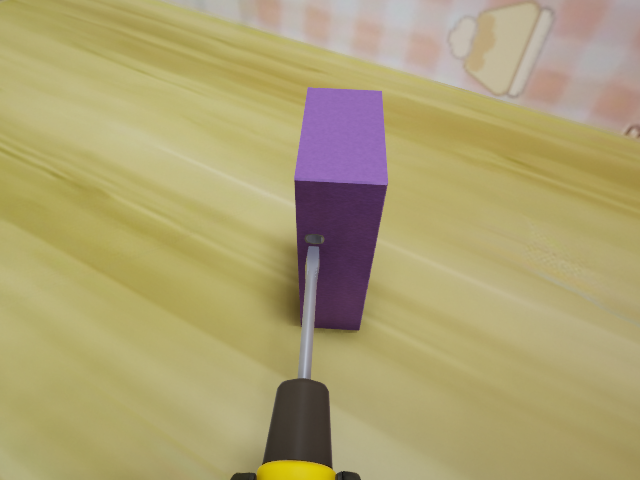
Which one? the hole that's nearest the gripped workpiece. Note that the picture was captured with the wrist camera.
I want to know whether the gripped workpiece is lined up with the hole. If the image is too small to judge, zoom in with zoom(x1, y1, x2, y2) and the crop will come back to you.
zoom(220, 200, 380, 360)
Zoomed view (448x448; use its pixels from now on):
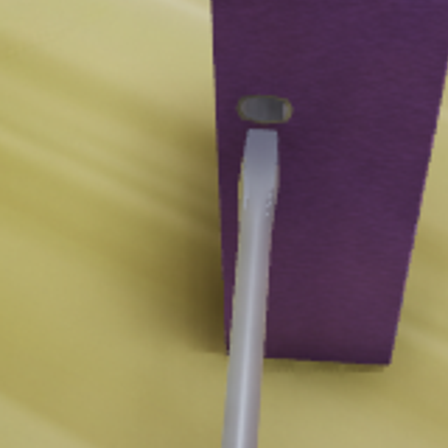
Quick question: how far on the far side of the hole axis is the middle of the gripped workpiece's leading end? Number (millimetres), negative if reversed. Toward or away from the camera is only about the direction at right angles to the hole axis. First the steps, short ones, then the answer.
Leading end at [262, 131], hole at [264, 109]
Gap along the axis ≈ 6.3 mm
Pushed straight in, it lands at [266, 89]
Its miss has a component of 19.5 px nearer to the camera
Scale that way ≈ 5.37 px/mm
Offset = 19.5 / 5.37 = 3.6 mm
=> -3.6
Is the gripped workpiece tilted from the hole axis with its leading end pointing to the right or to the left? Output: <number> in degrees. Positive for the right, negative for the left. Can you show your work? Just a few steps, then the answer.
Leading end at [262, 131]
30 mm back along its center line: [245, 364]
If it were straight, that would be at [241, 369]
The difference has a component of 3.6 px to the right
At about 10.19 px/mm, that's 3.6 / 10.19 = 0.4 mm
Its back end leans asin(0.4 / 30) = 1° that way, so its leading end points to the left
=> -1
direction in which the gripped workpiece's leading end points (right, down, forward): [0.05, -0.75, 0.66]
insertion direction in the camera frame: [0.06, -0.77, 0.64]
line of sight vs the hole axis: 50 degrees
